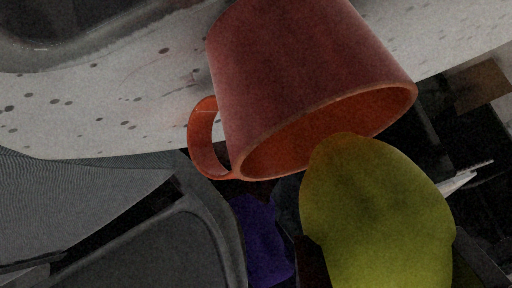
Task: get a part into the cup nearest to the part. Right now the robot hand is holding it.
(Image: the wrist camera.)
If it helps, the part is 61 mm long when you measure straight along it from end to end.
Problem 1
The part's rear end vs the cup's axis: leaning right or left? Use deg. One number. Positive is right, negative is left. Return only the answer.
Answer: 2

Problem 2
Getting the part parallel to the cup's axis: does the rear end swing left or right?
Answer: Left

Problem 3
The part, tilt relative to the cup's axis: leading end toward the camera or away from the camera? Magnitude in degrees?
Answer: 12 deg away

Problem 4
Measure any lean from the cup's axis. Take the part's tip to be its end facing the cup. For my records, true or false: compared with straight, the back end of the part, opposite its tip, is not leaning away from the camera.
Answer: True

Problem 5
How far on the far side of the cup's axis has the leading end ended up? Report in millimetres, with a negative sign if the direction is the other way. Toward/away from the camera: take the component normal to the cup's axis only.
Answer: 4.5

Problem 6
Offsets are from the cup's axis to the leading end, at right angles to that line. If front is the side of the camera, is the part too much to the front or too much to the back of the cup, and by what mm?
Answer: Too much to the back, 4.5 mm.
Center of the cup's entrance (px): [326, 137]
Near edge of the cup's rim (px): [314, 111]
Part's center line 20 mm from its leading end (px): [360, 198]
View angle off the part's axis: 64 deg
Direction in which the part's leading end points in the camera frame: [-0.36, -0.79, 0.49]

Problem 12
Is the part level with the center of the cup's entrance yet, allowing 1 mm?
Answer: Yes
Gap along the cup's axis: 0.6 mm
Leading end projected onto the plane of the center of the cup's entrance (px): [330, 139]
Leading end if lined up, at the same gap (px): [327, 139]
